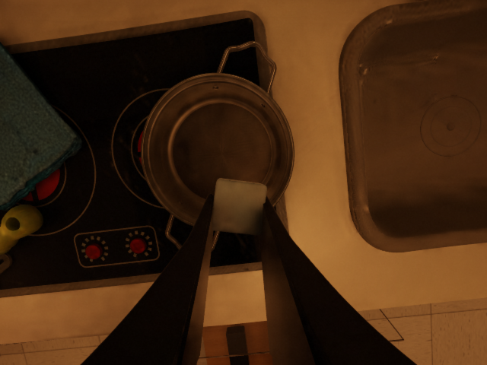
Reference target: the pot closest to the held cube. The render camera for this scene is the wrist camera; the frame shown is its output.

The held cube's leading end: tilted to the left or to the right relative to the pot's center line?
left
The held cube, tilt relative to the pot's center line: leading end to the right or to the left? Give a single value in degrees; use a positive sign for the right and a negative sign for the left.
-5.4
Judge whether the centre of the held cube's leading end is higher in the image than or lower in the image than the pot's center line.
lower
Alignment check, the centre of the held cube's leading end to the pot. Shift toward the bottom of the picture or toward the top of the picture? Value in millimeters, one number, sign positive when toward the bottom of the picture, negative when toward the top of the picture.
-24
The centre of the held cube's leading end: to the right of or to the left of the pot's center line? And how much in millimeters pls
14 mm right
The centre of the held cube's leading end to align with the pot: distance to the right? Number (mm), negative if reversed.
-14
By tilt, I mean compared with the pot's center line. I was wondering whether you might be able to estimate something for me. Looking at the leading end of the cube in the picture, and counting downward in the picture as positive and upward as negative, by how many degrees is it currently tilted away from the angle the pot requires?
+4.9°
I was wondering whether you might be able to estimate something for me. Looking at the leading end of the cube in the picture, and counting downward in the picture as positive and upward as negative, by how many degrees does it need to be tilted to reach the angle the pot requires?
-4.9°
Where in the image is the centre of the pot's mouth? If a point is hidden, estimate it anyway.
(216,155)
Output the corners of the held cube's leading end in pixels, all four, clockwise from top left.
(217,177), (261,183), (256,225), (212,220)
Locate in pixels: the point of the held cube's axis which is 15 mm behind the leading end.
(238,205)
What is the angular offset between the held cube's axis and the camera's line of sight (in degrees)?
7.8
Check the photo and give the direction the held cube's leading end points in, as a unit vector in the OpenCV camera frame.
[-0.07, -0.06, 1.00]
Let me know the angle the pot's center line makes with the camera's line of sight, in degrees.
7.7
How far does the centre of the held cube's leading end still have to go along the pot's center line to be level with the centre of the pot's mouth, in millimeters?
Unclear from nearly end-on: probably 19 to 37 mm. A look from the side would help.
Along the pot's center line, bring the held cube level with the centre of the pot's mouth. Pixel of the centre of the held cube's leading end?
(239,192)
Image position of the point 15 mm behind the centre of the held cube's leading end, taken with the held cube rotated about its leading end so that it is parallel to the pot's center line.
(235,208)
